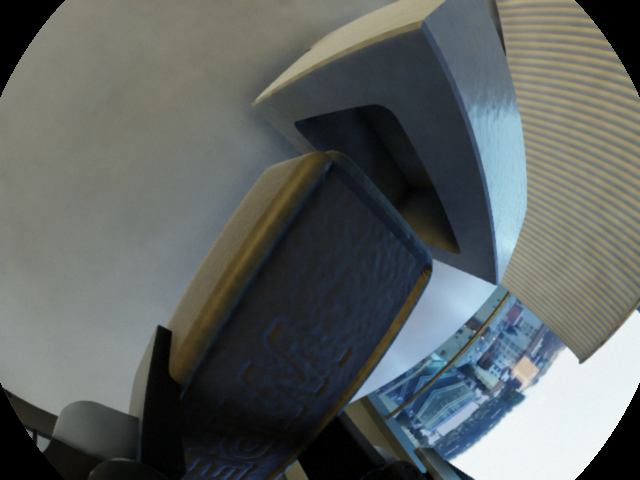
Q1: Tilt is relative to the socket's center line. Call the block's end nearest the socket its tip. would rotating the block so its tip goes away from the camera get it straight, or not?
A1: no
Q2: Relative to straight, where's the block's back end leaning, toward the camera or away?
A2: It's leaning toward the camera.
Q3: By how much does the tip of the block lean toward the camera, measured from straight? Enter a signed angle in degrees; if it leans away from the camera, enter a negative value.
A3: -2°
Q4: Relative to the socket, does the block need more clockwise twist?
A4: Yes.
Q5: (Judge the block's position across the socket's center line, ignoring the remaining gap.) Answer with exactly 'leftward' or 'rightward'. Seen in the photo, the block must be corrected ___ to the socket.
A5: rightward
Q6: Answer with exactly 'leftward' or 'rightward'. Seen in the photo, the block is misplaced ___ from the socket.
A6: leftward
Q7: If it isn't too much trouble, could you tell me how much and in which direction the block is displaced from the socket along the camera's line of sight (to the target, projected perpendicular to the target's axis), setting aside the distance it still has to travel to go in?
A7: 6.9 mm away from the camera
